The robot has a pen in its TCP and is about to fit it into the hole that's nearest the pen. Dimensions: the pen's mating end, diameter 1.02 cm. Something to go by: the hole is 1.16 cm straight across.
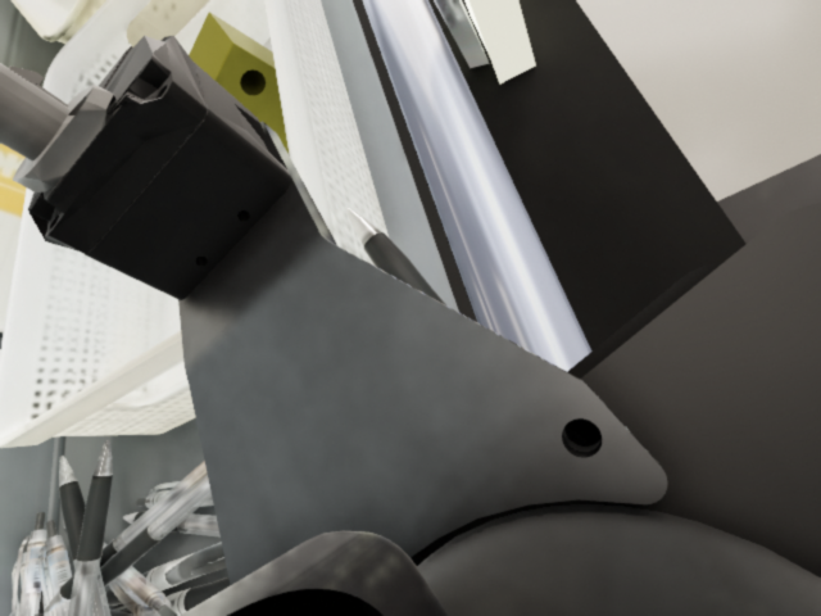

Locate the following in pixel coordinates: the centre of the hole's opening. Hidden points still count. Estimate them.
[253, 82]

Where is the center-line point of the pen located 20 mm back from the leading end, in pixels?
[381, 250]

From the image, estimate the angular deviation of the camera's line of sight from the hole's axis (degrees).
28°

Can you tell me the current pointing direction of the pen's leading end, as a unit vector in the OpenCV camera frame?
[-0.59, -0.74, 0.32]

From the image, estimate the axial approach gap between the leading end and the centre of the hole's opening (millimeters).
104.5 mm

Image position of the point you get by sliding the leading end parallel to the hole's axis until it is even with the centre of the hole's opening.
[249, 77]

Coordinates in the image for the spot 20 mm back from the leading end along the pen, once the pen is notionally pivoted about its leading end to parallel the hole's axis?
[374, 245]

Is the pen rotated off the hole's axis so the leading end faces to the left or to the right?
left

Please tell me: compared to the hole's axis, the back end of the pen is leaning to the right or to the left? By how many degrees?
right, 7°

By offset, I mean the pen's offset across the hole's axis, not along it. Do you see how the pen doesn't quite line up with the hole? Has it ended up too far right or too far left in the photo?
It's ended up too far left.

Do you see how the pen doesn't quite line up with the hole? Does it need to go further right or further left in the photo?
It needs to go further right.

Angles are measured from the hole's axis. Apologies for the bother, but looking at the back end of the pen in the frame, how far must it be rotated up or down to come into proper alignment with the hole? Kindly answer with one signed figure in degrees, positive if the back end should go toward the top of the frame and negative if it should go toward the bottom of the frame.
+12°

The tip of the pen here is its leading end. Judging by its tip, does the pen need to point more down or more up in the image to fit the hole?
down

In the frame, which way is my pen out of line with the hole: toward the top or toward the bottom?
top

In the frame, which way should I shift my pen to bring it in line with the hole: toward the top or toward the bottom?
bottom

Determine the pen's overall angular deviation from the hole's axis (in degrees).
14°
